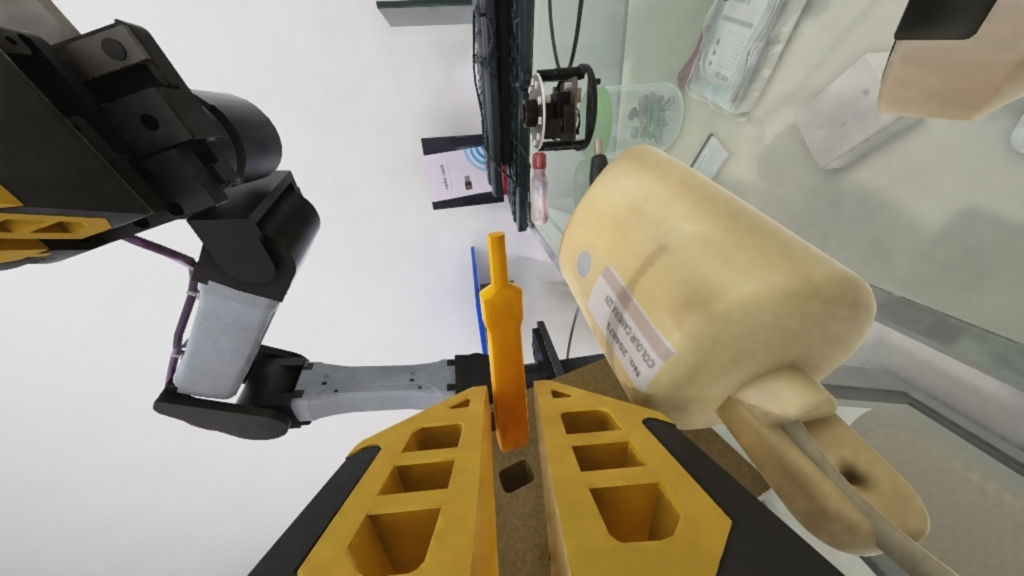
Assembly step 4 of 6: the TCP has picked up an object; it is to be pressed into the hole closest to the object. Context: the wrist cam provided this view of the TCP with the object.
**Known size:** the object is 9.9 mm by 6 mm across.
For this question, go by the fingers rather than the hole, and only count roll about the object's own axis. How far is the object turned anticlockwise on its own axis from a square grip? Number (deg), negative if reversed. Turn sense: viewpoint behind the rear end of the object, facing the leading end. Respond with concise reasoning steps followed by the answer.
Across its leading end, its midline runs from [499, 446] to [527, 437]
Square in the fingers, that would run from [498, 443] to [528, 440]
So it's rolled about 14° anticlockwise
Answer: 14

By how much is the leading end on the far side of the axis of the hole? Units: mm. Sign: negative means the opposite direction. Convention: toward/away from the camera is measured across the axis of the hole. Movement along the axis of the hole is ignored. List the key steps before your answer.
Leading end at [513, 441], hole at [516, 475]
Gap along the axis ≈ 34.5 mm
Pushed straight in, it lands at [517, 493]
Its miss has a component of 17.8 px nearer to the camera
Scale that way ≈ 2.79 px/mm
Offset = 17.8 / 2.79 = 6.4 mm
Answer: -6.4

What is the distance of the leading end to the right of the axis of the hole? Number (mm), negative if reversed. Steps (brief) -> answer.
Leading end at [513, 441], hole at [516, 475]
Gap along the axis ≈ 34.5 mm
Pushed straight in, it lands at [517, 493]
Its miss has a component of 0.0 px to the right
Scale that way ≈ 2.6 px/mm
Offset = 0.0 / 2.6 = 0.0 mm
Answer: 0.0

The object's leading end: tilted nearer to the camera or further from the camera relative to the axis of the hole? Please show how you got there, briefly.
If it were straight, the object would be seen about 31° from end-on
It's seen about 34° from end-on
Its rear end leans 34 - 31 = 3° further from the camera, so its leading end points nearer to the camera
Answer: nearer

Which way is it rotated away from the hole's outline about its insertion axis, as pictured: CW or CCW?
CW

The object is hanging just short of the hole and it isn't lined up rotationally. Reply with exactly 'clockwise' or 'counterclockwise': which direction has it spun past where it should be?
clockwise
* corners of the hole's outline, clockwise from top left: [496, 472], [526, 457], [536, 479], [505, 495]
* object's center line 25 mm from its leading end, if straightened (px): [508, 389]
